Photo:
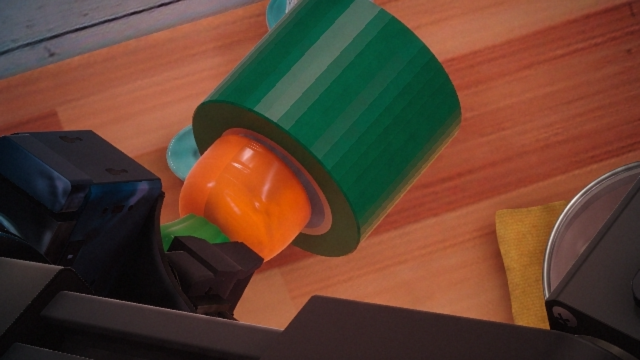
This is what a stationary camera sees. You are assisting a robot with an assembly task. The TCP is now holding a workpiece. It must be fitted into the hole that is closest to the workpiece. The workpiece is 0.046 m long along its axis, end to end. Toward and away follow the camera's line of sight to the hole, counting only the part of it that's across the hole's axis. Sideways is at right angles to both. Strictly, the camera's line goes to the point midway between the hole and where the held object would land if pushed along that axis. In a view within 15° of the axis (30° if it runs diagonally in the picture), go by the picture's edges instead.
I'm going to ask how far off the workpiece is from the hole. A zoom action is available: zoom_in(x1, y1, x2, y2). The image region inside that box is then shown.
zoom_in(150, 70, 390, 310)
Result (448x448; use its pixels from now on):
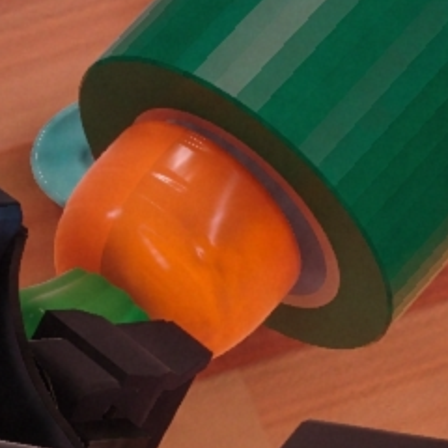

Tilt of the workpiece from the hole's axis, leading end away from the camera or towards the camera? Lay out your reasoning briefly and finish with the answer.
Leading end at [209, 204]
20 mm back along its center line: [133, 287]
If it were straight, that would be at [131, 289]
The difference has a component of 2.2 px towards the camera
At about 2.43 px/mm, that's 2.2 / 2.43 = 0.9 mm
Its back end leans asin(0.9 / 20) = 3° that way, so its leading end points away from the camera
Answer: away

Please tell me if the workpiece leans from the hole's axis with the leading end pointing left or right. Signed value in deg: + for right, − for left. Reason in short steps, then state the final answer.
Leading end at [209, 204]
20 mm back along its center line: [133, 287]
If it were straight, that would be at [131, 289]
The difference has a component of 0.5 px right
At about 6.34 px/mm, that's 0.5 / 6.34 = 0.1 mm
Its back end leans asin(0.1 / 20) = 0° that way
Answer: 0

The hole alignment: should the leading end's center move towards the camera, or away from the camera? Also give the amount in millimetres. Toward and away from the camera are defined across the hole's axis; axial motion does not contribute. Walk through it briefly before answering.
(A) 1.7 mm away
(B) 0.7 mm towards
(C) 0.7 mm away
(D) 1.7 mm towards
Leading end at [209, 204], hole at [231, 207]
Gap along the axis ≈ 1.3 mm
Pushed straight in, it lands at [214, 198]
Its miss has a component of 4.3 px away from the camera
Scale that way ≈ 2.57 px/mm
Offset = 4.3 / 2.57 = 1.7 mm
Answer: D

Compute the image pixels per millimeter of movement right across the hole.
6.3

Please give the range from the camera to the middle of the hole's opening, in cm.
67.0 cm
